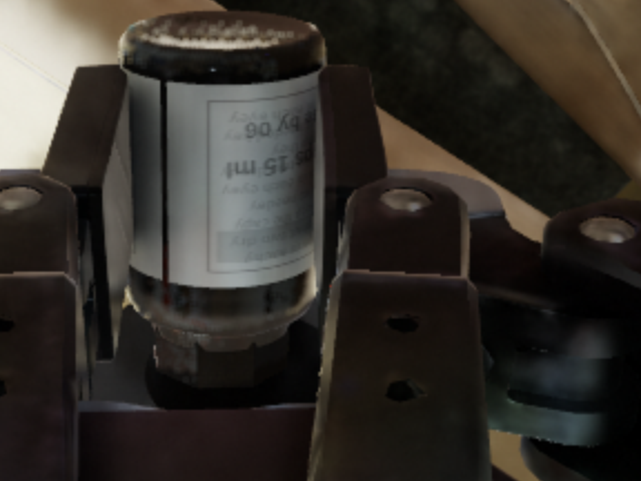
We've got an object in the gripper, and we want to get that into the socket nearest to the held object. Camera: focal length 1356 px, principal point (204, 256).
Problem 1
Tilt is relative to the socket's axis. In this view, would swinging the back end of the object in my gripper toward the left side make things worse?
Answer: No
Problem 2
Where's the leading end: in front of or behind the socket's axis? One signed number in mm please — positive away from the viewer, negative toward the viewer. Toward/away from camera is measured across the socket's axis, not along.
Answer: 0
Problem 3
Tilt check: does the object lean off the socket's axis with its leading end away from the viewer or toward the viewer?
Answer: Toward
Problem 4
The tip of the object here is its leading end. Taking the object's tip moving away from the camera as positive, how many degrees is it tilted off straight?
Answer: -12°
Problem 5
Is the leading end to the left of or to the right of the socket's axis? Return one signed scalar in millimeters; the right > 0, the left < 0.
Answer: -3
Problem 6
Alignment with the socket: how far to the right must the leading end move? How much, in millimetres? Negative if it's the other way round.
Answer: 3
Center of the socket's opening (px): (243, 369)
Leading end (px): (220, 357)
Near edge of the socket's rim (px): (248, 435)
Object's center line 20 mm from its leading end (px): (220, 222)
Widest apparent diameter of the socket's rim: 198 px
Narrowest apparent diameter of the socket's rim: 124 px
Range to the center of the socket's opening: 19.0 cm
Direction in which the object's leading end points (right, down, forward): [0.00, 0.93, 0.38]
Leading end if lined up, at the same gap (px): (242, 355)
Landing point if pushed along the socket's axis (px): (221, 370)
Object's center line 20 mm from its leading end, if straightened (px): (211, 236)
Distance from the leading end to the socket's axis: 3 mm
